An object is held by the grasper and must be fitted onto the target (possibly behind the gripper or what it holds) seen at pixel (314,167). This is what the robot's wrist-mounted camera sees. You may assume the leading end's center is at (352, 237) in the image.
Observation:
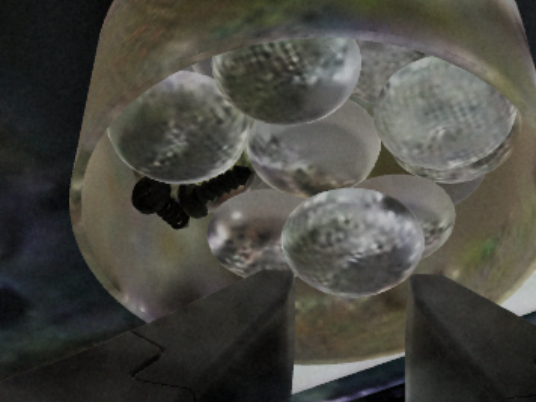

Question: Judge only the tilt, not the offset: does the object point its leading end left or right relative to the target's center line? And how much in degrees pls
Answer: 4° right
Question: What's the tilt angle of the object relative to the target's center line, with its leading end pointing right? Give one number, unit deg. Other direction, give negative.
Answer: 4
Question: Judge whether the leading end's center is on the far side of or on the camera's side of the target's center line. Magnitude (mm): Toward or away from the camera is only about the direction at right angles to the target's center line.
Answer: 0.2 mm to the camera's side
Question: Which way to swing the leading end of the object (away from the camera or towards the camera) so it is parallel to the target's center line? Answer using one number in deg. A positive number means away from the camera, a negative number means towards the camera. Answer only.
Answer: -2
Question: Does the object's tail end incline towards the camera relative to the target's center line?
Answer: yes
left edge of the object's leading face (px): (281, 237)
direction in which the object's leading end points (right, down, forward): [0.06, -0.78, 0.63]
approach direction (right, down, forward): [-0.01, -0.80, 0.60]
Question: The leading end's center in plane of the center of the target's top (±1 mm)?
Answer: no
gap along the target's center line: 11.1 mm
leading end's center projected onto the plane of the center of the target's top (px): (348, 164)
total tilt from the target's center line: 4°
